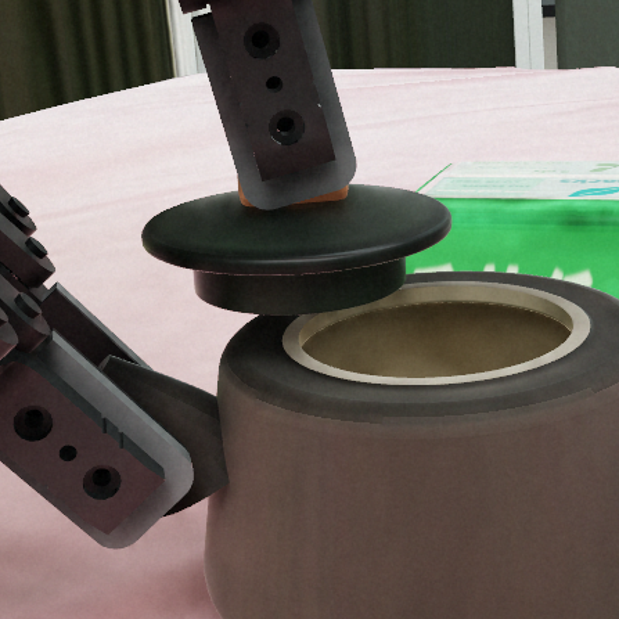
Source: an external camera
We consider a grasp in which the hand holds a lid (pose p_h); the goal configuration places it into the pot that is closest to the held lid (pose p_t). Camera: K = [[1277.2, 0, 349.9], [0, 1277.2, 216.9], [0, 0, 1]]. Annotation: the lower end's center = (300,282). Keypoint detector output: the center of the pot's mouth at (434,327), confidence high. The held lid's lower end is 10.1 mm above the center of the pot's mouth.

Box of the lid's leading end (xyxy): [194, 253, 406, 316]
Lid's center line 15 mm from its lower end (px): (296,208)
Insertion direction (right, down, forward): [0.08, 0.97, 0.24]
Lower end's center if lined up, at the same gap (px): (431,278)

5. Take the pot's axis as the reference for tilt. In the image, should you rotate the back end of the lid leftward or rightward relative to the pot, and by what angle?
Leftward, 1.8°

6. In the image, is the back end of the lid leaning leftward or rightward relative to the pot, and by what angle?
Rightward, 1.8°

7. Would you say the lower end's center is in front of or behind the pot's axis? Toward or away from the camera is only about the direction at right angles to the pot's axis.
Behind

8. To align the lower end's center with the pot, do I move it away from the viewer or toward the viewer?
Toward
